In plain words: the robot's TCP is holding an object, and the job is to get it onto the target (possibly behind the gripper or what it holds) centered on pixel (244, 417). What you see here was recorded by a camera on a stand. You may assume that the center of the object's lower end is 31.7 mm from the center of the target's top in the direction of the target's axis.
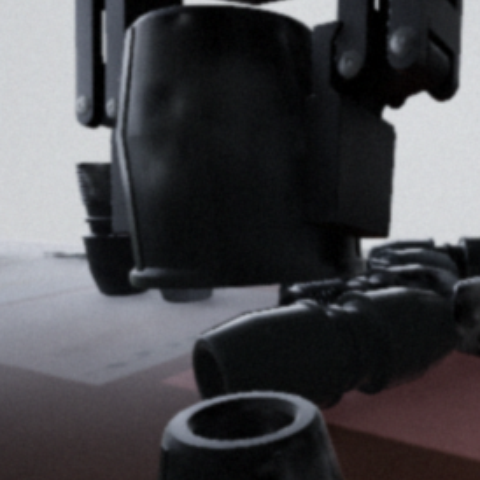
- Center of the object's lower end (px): [254, 277]
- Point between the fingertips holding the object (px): [244, 216]
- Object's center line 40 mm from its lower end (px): [230, 67]
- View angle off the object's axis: 86 degrees
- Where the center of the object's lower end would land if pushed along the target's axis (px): [269, 416]
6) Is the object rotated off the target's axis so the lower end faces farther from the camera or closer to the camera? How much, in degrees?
Closer, 6 degrees
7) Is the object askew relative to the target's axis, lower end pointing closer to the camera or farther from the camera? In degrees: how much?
Closer, 6 degrees
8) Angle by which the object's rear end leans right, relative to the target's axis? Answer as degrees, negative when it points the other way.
0
